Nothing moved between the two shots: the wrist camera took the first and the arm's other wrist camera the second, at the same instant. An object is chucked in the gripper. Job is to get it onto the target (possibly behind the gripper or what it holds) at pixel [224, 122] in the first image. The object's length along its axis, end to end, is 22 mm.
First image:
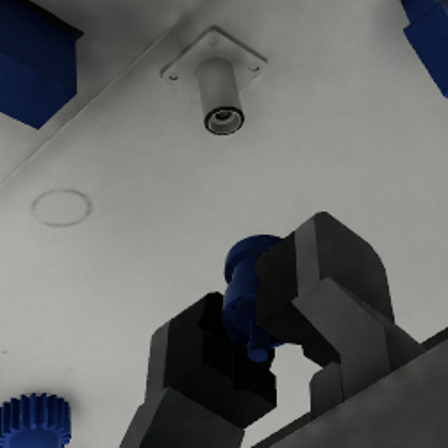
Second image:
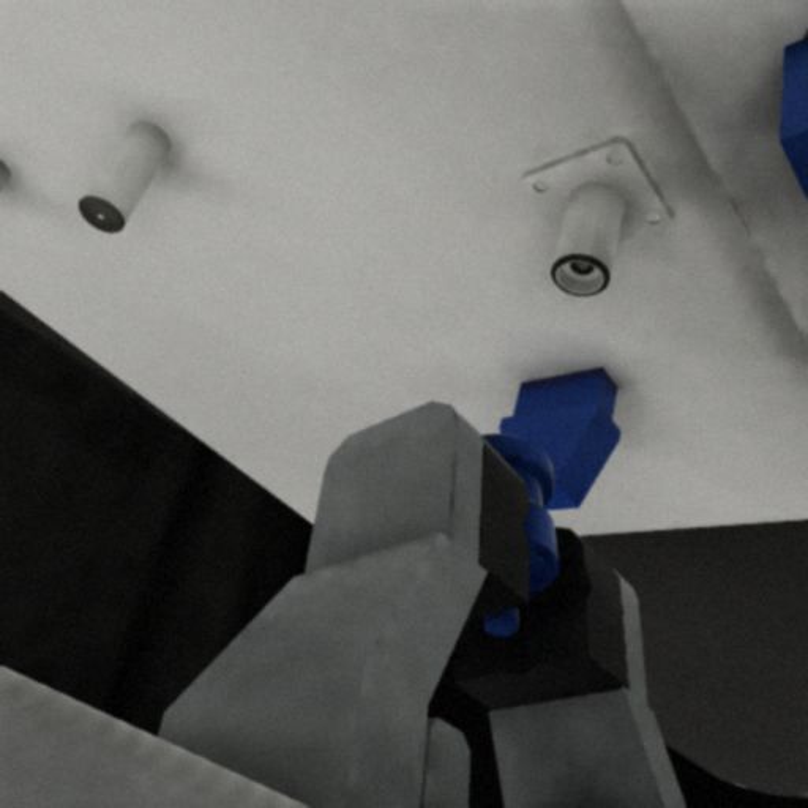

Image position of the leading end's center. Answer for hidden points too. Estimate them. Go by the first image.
(264, 263)
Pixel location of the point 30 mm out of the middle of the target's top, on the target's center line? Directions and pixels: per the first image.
(248, 238)
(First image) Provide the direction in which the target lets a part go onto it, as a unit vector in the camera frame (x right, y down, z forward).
[-0.17, -0.69, 0.70]
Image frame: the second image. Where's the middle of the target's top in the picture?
(579, 277)
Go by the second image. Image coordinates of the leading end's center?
(493, 469)
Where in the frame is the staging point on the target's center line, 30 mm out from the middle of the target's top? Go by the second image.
(540, 454)
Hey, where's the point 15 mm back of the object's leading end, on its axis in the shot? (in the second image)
(499, 572)
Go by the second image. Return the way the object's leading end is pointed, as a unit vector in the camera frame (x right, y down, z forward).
[0.03, -0.73, 0.68]
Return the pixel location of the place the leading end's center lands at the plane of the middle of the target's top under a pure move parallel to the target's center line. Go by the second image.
(541, 280)
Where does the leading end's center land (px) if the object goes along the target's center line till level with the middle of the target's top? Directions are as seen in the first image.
(238, 137)
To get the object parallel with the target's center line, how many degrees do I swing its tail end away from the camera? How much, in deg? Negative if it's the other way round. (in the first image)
14.1
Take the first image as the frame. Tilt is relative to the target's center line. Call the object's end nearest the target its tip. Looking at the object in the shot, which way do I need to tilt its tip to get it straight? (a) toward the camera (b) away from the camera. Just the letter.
a
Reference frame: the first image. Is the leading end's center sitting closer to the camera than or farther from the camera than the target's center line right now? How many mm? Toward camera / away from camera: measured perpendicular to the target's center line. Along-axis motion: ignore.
5.3 mm farther
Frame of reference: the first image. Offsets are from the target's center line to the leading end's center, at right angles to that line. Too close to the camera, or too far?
Too far.
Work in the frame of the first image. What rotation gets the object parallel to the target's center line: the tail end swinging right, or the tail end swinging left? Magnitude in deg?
10.1 deg right
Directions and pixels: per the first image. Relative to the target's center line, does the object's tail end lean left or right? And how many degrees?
10.1 deg left
